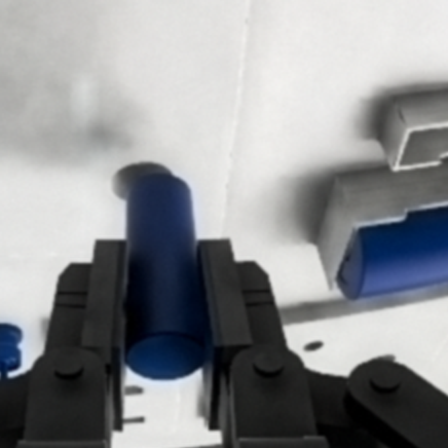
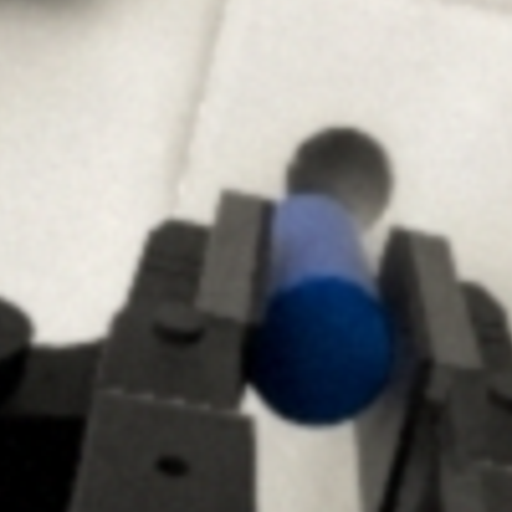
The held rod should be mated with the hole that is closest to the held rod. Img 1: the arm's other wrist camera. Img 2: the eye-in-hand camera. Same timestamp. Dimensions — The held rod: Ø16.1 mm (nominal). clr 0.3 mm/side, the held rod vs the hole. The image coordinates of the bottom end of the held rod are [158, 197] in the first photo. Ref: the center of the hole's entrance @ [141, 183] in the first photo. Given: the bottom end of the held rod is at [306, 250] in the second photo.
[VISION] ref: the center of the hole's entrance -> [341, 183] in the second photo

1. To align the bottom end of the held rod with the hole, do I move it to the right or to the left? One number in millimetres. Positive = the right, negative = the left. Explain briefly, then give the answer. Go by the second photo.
Leading end at [306, 250], hole at [341, 183]
Gap along the axis ≈ 13.6 mm
Pushed straight in, it lands at [307, 250]
Its miss has a component of 32.7 px to the left
Scale that way ≈ 6.59 px/mm
Offset = 32.7 / 6.59 = 5.0 mm
Answer: +5.0

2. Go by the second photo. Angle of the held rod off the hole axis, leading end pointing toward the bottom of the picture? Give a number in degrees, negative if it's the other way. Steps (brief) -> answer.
Leading end at [306, 250]
30 mm back along its center line: [313, 305]
If it were straight, that would be at [302, 252]
The difference has a component of 54.1 px toward the bottom of the picture
At about 8.64 px/mm, that's 54.1 / 8.64 = 6.3 mm
Its rear end leans asin(6.3 / 30) = 12° that way, so its leading end points toward the top of the picture
Answer: -12

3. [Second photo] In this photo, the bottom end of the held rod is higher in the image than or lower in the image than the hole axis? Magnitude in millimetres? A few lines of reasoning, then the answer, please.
Leading end at [306, 250], hole at [341, 183]
Gap along the axis ≈ 13.6 mm
Pushed straight in, it lands at [307, 250]
Its miss has a component of 66.6 px toward the bottom of the picture
Scale that way ≈ 6.8 px/mm
Offset = 66.6 / 6.8 = 9.8 mm
Answer: lower, 9.8 mm

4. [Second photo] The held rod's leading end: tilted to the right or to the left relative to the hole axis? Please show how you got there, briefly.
Leading end at [306, 250]
30 mm back along its center line: [313, 305]
If it were straight, that would be at [302, 252]
The difference has a component of 11.7 px to the right
At about 8.28 px/mm, that's 11.7 / 8.28 = 1.4 mm
Its rear end leans asin(1.4 / 30) = 3° that way, so its leading end points to the left
Answer: left
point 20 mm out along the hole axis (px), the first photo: [150, 244]
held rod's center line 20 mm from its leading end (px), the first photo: [161, 254]
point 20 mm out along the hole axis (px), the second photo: [342, 178]
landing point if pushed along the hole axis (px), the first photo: [152, 156]
